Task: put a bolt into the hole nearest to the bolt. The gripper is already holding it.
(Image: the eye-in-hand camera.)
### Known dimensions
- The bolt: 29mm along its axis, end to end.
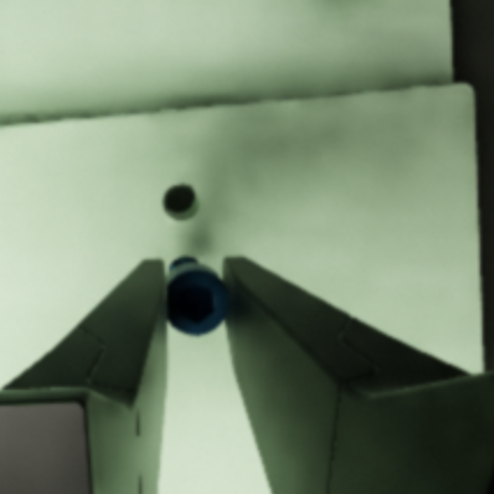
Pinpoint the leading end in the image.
(185, 272)
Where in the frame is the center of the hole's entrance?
(181, 202)
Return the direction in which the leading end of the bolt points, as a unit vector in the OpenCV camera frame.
[-0.03, -0.07, 1.00]
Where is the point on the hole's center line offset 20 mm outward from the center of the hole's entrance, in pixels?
(187, 212)
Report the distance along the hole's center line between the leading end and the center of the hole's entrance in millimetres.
Unclear when looking along the axis: roughly 0 to 10 mm. A side view would settle it.
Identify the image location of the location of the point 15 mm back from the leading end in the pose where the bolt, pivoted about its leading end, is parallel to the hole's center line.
(189, 289)
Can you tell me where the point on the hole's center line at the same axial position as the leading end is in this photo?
(183, 205)
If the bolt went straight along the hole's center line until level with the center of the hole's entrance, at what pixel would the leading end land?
(183, 266)
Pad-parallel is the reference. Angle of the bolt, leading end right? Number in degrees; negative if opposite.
1
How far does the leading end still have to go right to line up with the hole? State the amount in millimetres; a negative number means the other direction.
-0.5
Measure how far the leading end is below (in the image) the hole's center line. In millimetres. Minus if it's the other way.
16.3
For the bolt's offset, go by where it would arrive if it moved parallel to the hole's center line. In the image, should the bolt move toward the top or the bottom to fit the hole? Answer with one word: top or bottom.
top
